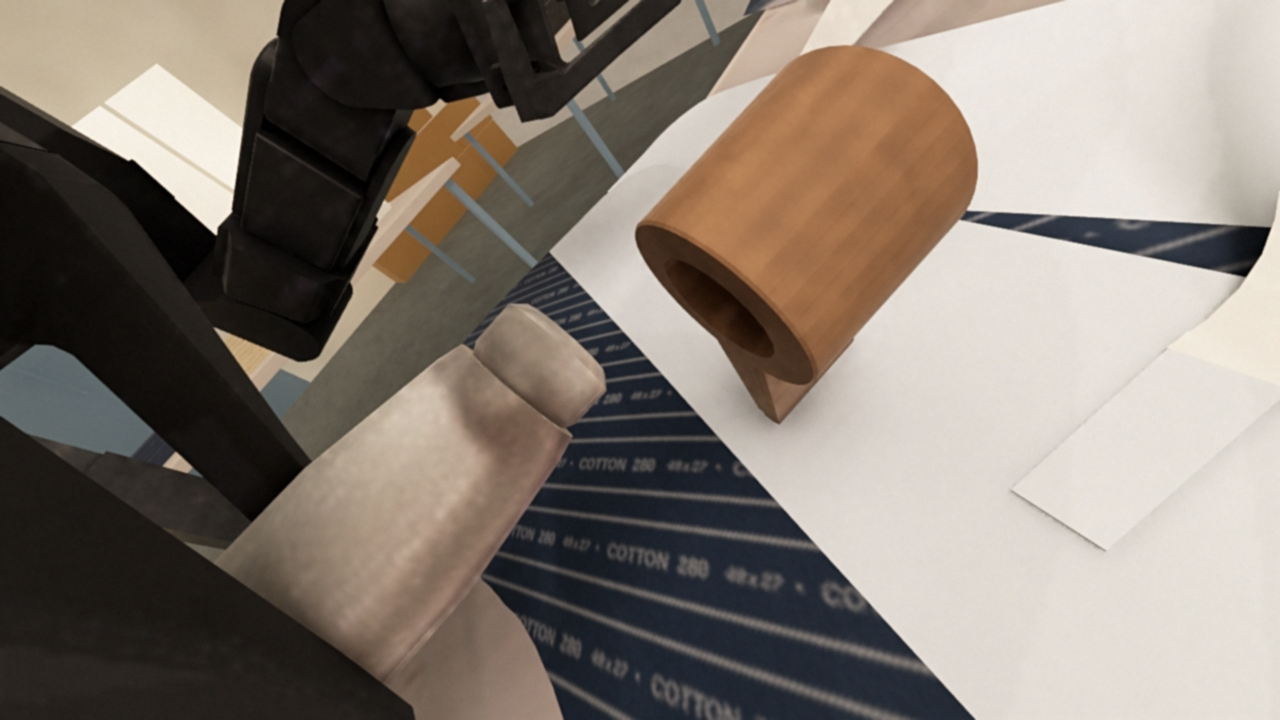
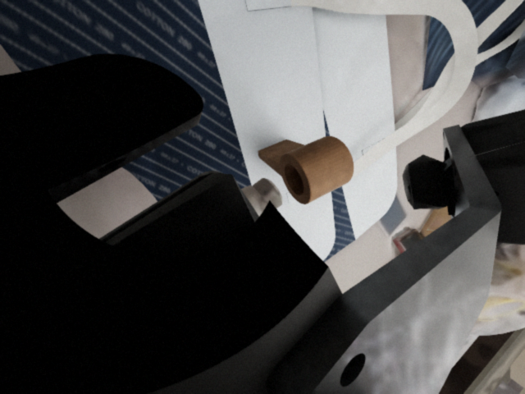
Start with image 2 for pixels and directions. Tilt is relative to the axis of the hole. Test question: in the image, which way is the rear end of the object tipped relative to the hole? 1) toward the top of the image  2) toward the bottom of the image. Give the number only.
2
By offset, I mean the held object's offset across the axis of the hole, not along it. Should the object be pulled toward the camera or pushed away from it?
pushed
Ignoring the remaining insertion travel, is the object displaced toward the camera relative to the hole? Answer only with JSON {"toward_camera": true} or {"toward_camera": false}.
{"toward_camera": true}
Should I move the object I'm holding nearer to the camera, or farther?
I should move it farther.
